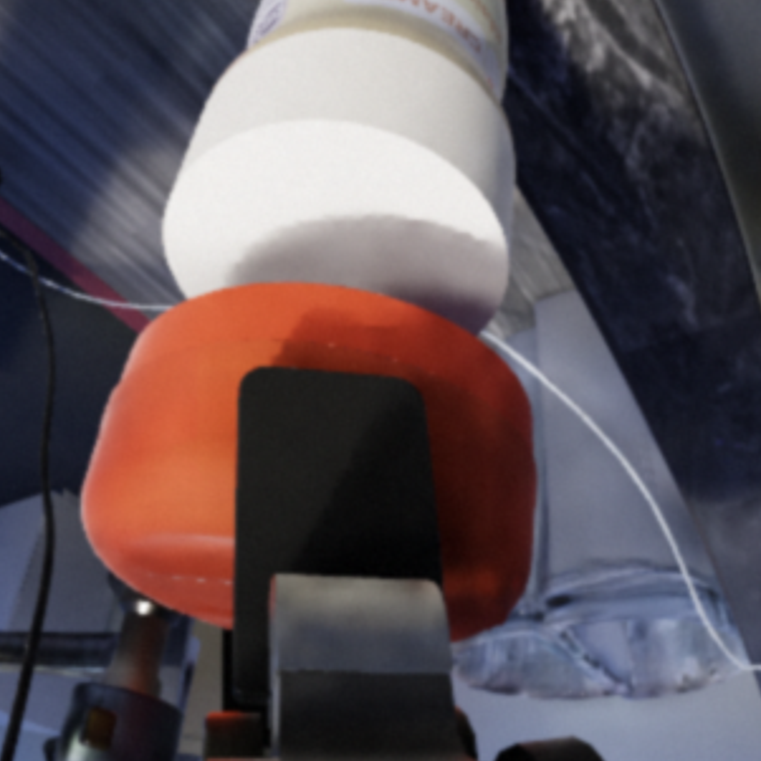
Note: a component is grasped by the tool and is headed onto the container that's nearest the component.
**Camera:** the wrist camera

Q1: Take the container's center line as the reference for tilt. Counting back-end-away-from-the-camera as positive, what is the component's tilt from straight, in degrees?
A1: 4 degrees

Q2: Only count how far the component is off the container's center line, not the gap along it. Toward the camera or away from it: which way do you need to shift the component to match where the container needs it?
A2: Toward

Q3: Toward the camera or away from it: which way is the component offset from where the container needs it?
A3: Away

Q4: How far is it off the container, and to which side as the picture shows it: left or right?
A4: 4 mm to the right

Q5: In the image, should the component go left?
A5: Yes
